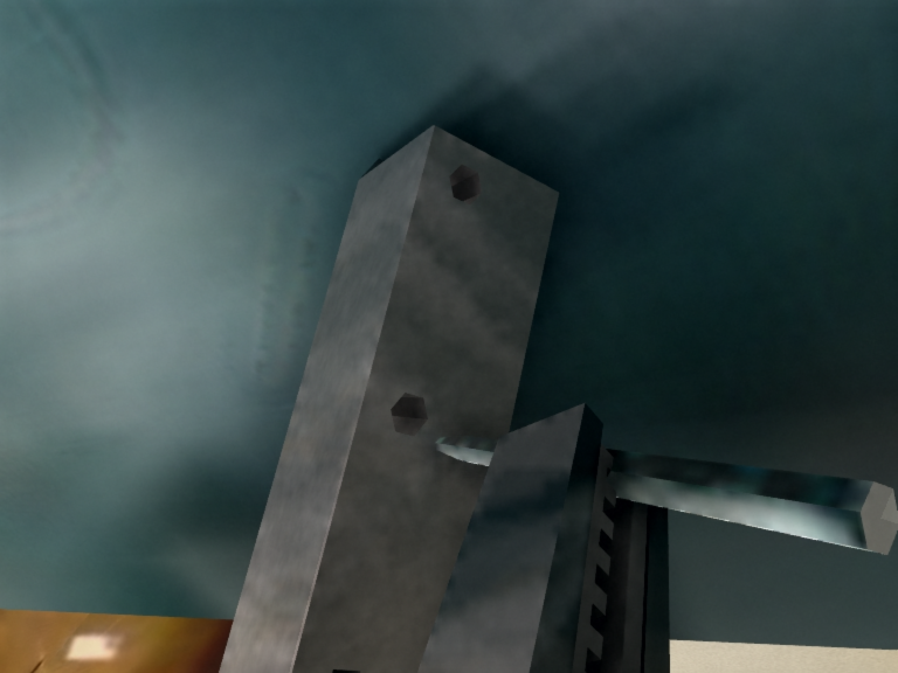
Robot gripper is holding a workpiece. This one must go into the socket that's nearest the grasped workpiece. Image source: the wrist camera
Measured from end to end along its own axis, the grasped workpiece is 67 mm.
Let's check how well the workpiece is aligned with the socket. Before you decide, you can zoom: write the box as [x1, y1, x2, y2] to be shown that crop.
[340, 370, 520, 550]
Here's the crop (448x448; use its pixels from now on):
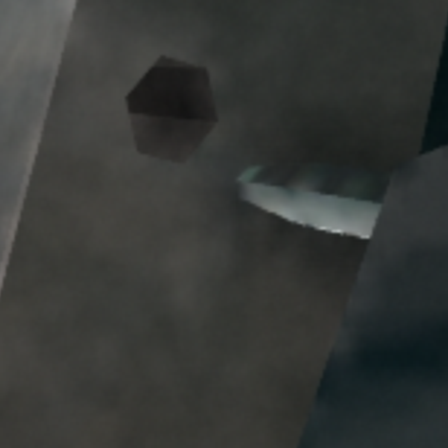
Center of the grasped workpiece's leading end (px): [251, 184]
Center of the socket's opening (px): [172, 109]
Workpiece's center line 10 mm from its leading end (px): [331, 197]
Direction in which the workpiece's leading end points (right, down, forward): [-0.51, 0.07, 0.86]
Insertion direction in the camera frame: [-0.51, 0.07, 0.86]
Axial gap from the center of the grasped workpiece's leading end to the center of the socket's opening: 0.16 cm
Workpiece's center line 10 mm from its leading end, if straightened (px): [331, 198]
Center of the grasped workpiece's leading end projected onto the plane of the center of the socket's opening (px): [239, 182]
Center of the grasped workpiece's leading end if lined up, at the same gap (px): [183, 110]
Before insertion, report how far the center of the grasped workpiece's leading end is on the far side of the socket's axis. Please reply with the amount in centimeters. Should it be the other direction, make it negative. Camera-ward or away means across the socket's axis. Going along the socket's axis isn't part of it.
0.58
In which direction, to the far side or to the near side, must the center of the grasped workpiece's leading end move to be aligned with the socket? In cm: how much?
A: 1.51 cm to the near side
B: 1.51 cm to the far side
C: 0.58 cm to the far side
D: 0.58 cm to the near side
D
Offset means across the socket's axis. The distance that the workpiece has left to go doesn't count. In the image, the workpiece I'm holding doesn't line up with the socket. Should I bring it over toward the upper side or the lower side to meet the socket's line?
upper
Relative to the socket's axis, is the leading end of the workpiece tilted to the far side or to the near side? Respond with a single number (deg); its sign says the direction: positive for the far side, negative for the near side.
0.0
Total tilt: 0.1°
